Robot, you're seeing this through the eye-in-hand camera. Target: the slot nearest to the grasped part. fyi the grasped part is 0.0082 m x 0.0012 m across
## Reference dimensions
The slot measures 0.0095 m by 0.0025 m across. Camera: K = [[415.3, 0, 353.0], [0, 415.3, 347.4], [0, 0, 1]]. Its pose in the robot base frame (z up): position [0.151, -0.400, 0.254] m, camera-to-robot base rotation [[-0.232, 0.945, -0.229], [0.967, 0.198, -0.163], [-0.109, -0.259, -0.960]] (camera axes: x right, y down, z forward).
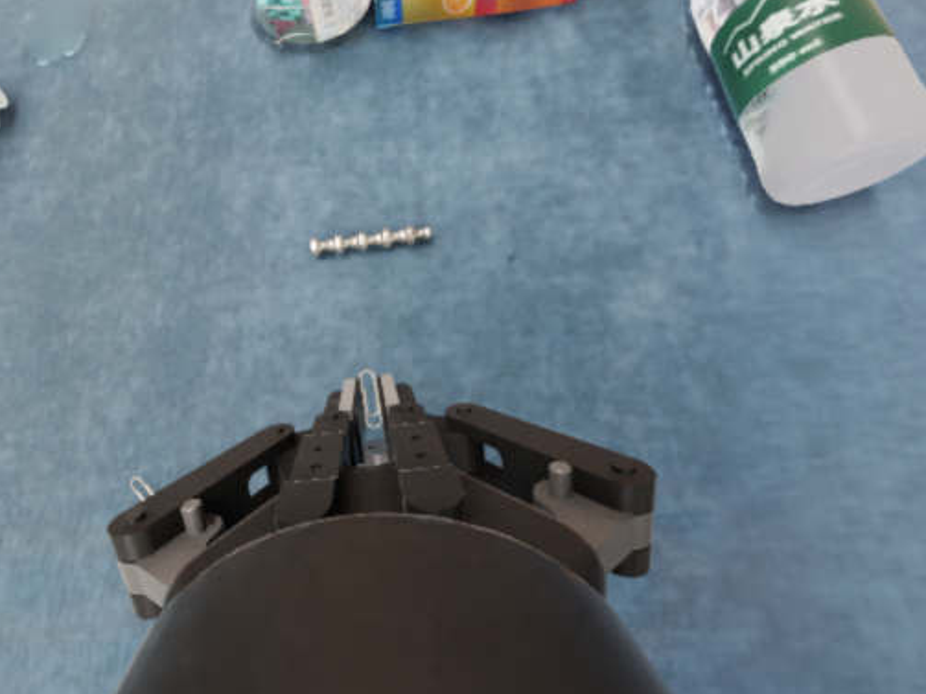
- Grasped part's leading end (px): (375, 428)
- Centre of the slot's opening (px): (378, 446)
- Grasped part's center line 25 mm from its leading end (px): (368, 377)
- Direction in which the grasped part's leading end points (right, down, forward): [0.13, 0.95, 0.28]
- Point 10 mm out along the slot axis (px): (374, 425)
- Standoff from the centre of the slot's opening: 8 mm
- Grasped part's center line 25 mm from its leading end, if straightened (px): (365, 375)
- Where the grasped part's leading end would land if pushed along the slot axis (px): (377, 444)
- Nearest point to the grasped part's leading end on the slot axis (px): (375, 429)

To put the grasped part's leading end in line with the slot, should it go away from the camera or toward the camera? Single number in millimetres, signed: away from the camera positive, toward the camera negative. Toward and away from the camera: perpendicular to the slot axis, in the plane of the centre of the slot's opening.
-2

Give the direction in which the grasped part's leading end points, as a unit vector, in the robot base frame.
[0.80, 0.27, -0.53]

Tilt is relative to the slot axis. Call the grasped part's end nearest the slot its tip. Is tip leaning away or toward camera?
away

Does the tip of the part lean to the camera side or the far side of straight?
It leans to the far side, by 6°.

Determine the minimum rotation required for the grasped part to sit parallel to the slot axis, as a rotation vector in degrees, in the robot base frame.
[3, -5, 2]

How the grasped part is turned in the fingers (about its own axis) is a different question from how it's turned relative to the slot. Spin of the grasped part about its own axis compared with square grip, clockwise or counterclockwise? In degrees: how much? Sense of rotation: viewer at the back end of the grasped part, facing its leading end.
Hard to tell from this view: somewhere between 20° clockwise and 28° counterclockwise. I'd look again from closer, or from another side.

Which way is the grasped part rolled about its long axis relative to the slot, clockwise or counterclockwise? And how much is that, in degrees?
Unclear from this view: probably between 26° clockwise and 22° counterclockwise. A closer look or another angle would help.

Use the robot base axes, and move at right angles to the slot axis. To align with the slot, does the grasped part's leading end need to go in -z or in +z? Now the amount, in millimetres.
Unclear from this view: somewhere between 5 mm -z and 5 mm +z. I'd look again from closer, or from another side.
